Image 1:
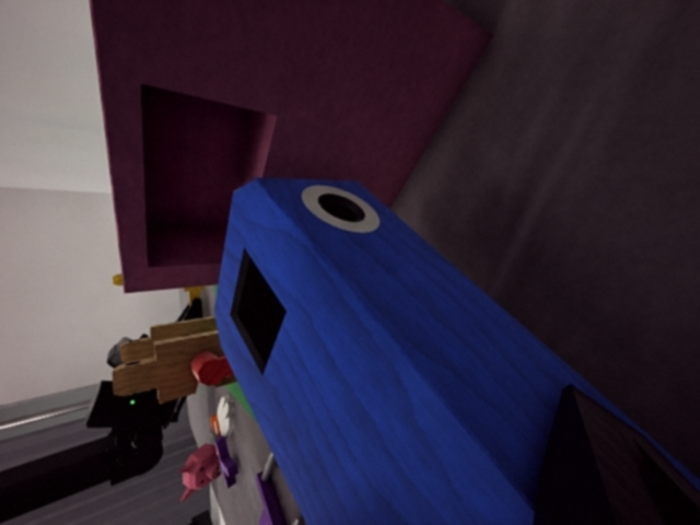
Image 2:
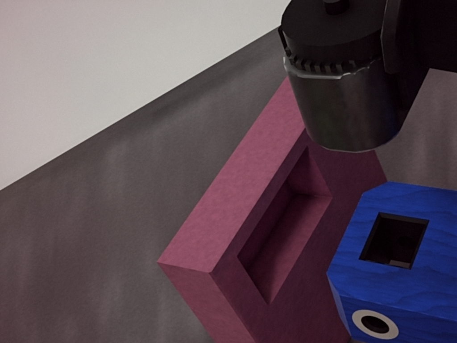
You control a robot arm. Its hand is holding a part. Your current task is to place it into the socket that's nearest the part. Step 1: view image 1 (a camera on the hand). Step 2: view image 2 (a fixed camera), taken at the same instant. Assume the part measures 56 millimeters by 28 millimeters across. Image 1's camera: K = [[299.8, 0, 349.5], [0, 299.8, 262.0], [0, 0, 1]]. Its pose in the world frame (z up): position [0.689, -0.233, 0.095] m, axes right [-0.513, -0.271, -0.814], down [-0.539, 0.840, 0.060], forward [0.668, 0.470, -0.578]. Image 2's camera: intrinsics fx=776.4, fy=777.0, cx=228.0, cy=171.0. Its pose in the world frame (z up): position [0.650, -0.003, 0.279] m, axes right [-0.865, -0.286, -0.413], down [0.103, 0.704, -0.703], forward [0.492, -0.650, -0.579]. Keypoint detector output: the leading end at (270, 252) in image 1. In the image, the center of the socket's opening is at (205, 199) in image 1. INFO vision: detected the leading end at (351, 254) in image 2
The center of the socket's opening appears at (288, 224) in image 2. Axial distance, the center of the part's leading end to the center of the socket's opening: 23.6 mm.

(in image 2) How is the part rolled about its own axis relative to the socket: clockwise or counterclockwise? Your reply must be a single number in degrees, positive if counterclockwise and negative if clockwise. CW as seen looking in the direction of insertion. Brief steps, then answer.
Across its leading end, its midline runs from (331, 298) to (369, 213)
Matched to the socket, that would run from (331, 299) to (369, 213)
So it's rolled about 1° clockwise
So: -1
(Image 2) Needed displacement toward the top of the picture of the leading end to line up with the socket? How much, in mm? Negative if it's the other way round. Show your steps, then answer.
Leading end at (351, 254), socket at (288, 224)
Gap along the axis ≈ 23.6 mm
Pushed straight in, it lands at (300, 246)
Its miss has a component of 19.5 px toward the bottom of the picture
Scale that way ≈ 2.51 px/mm
Offset = 19.5 / 2.51 = 7.8 mm
So: 7.8
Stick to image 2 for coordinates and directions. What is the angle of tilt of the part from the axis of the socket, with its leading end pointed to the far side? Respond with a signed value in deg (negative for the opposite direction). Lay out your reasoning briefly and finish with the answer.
Leading end at (351, 254)
30 mm back along its center line: (428, 269)
If it were straight, that would be at (423, 266)
The difference has a component of 6.3 px to the far side
At about 1.18 px/mm, that's 6.3 / 1.18 = 5.3 mm
Its tail end leans asin(5.3 / 30) = 10° that way, so its leading end points to the near side
So: -10
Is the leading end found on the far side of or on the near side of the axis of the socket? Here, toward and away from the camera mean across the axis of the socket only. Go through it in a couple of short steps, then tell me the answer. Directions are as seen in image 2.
Image 2: leading end at (351, 254), socket at (288, 224)
Image 1: leading end at (270, 252), socket at (205, 199)
Let g be the gap along the axis, d the offset away from image 2's camera, and s the offset downward in image 2
s ≈ 7.8 mm
In image 2 it looks 25.5 mm out along the axis: 0.82 g + 0.57 d - 0.01 s = 25.5
In image 1 it looks 12.8 mm across the axis (right is positive): 0.94 d + 0.33 s = 12.8
Solving: g = 23.6 mm, d = 10.9 mm
So: far side
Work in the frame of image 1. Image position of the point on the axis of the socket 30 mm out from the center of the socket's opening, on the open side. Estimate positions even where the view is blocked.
(226, 272)
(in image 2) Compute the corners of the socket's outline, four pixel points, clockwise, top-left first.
(307, 145), (332, 197), (268, 307), (236, 256)
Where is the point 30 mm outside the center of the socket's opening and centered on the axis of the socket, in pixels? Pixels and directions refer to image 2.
(354, 234)
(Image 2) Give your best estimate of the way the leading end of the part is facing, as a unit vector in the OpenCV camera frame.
[-0.86, -0.13, 0.49]
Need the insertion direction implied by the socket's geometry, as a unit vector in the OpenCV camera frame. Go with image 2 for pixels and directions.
[-0.77, -0.07, 0.64]
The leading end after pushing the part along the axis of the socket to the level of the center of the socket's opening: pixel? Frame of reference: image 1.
(249, 201)
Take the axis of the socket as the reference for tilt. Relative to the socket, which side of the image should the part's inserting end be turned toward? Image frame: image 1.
Right
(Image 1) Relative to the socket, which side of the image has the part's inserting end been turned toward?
Left
